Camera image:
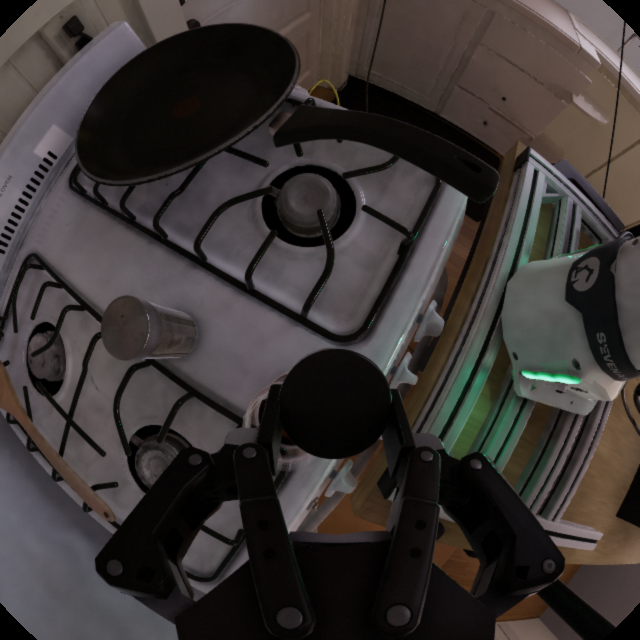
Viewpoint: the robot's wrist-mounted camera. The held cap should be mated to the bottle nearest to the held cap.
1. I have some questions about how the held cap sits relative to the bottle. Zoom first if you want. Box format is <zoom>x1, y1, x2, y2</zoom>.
<zoom>180, 270, 490, 580</zoom>
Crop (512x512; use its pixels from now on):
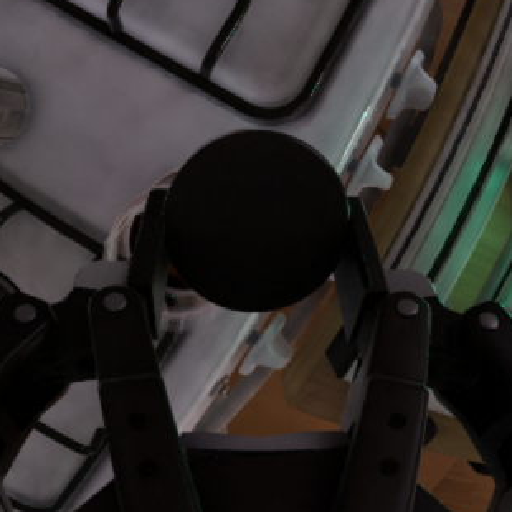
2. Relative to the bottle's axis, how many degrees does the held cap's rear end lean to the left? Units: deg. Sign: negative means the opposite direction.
-1
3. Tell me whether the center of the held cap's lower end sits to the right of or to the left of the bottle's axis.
right
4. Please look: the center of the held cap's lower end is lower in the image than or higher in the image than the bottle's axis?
higher
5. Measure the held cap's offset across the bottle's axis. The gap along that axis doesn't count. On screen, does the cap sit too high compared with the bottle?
Yes
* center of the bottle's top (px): (169, 270)
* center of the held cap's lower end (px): (252, 212)
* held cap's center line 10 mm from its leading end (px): (255, 219)
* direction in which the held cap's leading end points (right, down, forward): [-0.04, 0.08, 1.00]
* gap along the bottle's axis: 5.7 mm
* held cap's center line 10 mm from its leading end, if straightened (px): (254, 218)
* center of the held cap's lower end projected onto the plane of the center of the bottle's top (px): (251, 209)
